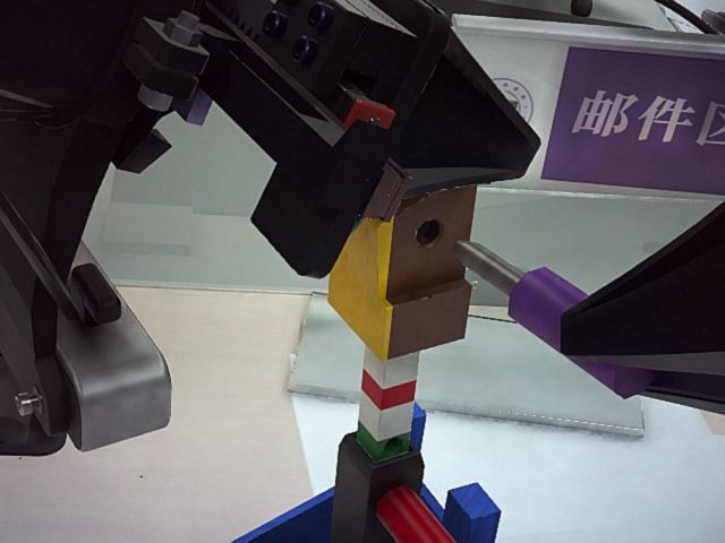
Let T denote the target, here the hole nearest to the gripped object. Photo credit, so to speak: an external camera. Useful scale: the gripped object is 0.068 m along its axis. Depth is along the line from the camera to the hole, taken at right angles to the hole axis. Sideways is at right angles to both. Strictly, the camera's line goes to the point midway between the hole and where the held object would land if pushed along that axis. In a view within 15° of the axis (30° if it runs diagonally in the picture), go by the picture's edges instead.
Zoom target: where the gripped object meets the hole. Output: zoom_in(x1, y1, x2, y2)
zoom_in(400, 170, 540, 310)
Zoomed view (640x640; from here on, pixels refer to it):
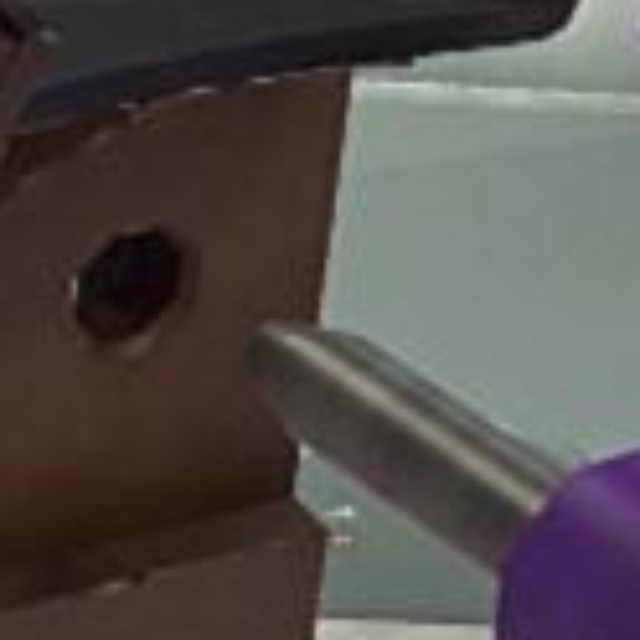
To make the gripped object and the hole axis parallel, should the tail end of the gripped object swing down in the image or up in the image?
down
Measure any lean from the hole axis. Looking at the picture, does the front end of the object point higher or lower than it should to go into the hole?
lower
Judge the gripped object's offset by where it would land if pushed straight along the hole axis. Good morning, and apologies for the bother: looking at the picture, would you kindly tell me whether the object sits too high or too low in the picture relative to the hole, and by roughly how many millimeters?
Too high, by 3.0 mm
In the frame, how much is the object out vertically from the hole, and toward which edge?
3.0 mm, toward the top edge
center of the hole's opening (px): (134, 292)
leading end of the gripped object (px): (267, 346)
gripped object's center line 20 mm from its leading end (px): (484, 495)
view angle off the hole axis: 46°
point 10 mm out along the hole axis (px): (224, 376)
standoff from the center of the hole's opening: 11.2 mm
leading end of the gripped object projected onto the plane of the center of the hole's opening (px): (165, 251)
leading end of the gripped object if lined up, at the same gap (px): (235, 387)
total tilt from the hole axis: 6°
